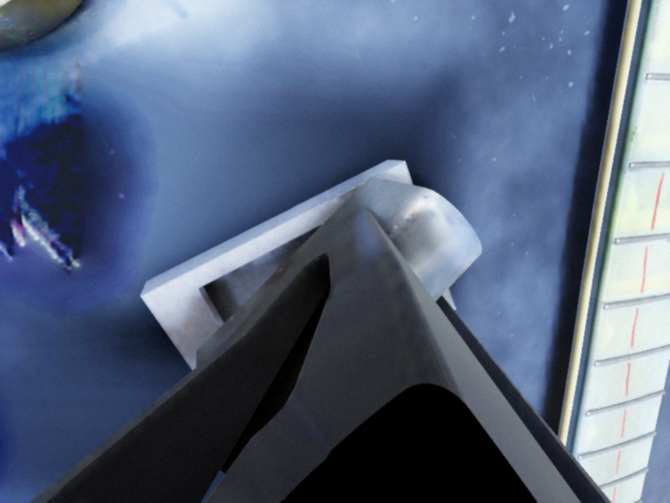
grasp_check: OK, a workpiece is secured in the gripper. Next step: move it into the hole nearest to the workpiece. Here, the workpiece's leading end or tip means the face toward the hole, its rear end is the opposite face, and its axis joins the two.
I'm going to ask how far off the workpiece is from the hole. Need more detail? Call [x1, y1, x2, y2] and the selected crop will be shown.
[40, 70, 410, 440]
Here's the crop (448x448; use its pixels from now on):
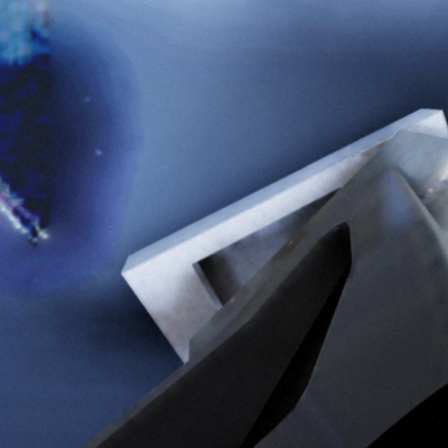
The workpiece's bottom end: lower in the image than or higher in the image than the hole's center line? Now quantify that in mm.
3 mm higher
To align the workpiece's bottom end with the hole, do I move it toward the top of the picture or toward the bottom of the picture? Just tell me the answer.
down
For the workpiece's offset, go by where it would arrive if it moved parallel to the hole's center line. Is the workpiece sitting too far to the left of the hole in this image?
Yes
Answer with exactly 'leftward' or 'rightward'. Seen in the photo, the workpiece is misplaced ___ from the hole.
leftward
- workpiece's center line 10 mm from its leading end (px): [337, 279]
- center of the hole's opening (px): [317, 240]
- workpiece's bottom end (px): [325, 262]
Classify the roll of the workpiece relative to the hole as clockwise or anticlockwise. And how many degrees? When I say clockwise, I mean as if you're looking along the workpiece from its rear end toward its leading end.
18° anticlockwise
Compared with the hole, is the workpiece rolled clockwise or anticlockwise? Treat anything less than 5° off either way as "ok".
anticlockwise
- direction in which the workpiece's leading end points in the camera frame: [-0.31, -0.26, 0.92]
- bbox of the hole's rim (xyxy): [188, 154, 428, 328]
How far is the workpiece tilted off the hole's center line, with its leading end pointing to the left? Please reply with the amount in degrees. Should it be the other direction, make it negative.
0
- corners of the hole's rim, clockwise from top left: [188, 265], [403, 154], [428, 218], [228, 328]
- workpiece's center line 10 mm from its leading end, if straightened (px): [337, 278]
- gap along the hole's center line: 26 mm
